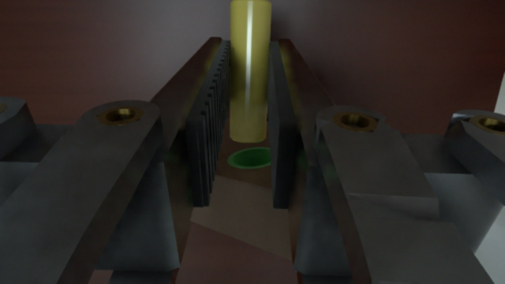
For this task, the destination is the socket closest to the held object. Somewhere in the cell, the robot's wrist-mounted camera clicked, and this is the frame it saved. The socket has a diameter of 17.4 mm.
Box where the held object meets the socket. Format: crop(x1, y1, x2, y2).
crop(140, 0, 350, 210)
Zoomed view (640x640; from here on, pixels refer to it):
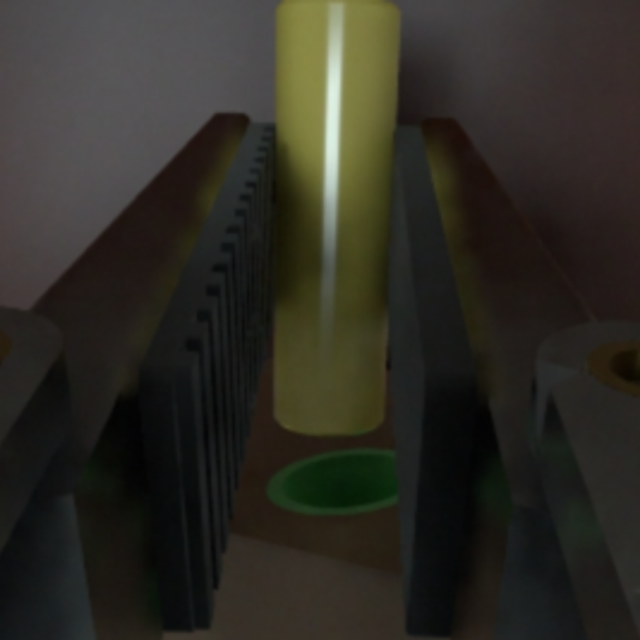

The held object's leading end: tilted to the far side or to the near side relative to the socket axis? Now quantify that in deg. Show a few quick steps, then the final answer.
If it were straight, the held object would be seen about 70° from end-on
It's seen about 72° from end-on
Its rear end leans 72 - 70 = 2° to the far side, so its leading end points to the near side
So: 2° to the near side
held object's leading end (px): [328, 431]
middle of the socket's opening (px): [348, 479]
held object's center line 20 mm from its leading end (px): [332, 273]
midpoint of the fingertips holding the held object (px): [333, 214]
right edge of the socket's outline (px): [414, 471]
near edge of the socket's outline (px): [351, 506]
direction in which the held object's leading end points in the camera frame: [-0.03, 0.95, 0.31]
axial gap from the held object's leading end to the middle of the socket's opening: 6.8 mm
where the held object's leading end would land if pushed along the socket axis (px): [334, 479]
